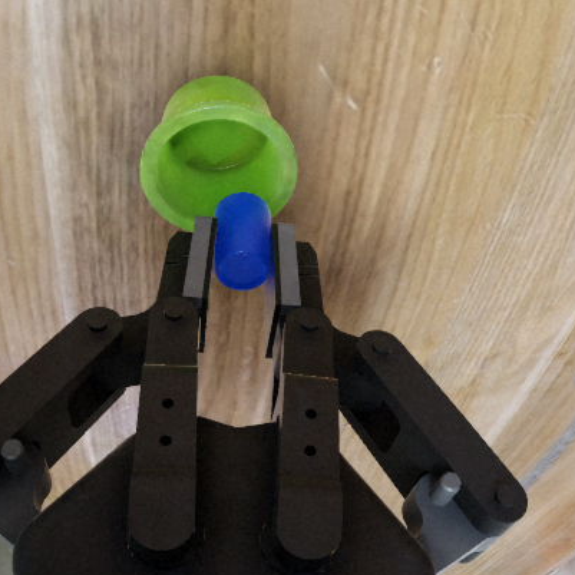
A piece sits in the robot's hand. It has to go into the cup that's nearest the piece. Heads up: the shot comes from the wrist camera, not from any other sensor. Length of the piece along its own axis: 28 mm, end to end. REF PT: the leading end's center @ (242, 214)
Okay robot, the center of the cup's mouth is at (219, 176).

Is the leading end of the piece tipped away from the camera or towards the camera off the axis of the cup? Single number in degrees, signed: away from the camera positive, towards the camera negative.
+1

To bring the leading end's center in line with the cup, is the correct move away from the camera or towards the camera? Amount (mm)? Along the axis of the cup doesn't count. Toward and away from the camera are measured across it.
11.5 mm towards

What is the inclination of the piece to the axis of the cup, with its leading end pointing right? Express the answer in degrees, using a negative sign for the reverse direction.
+3

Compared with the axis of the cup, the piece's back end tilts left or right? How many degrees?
3° left

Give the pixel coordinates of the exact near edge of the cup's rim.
(214, 120)

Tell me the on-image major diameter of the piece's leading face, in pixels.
56

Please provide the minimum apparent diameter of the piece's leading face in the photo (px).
45

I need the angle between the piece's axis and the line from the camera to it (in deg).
37

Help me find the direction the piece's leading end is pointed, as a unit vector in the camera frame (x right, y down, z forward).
[0.04, -0.66, 0.75]

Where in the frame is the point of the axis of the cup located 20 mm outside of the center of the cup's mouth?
(220, 213)

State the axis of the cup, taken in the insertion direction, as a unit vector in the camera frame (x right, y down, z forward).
[-0.02, -0.68, 0.73]

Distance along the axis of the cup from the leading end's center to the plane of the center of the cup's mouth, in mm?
6.6 mm

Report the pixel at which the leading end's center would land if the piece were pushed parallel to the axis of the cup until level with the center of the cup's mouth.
(241, 202)

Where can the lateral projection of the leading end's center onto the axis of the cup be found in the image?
(219, 187)
